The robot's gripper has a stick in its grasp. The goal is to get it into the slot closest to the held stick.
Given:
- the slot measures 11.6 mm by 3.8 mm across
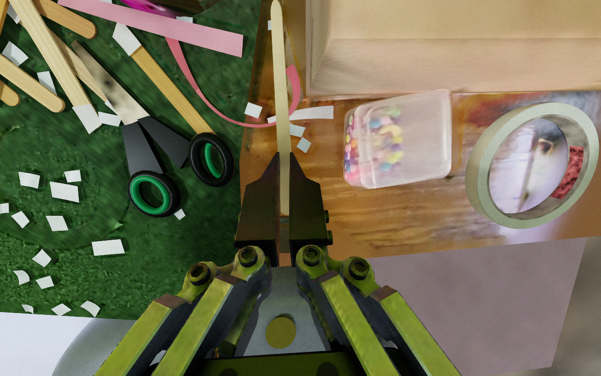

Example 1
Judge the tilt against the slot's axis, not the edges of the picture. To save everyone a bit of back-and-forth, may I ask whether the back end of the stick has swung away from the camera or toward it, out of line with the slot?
Away
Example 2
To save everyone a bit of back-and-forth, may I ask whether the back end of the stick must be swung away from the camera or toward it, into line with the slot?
Toward
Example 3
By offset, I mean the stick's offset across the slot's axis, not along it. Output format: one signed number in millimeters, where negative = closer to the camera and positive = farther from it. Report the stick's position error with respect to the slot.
2.8
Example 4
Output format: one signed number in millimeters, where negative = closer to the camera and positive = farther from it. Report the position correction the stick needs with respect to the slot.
-2.8
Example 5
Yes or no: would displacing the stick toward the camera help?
Yes
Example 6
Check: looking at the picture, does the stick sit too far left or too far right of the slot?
Too far right
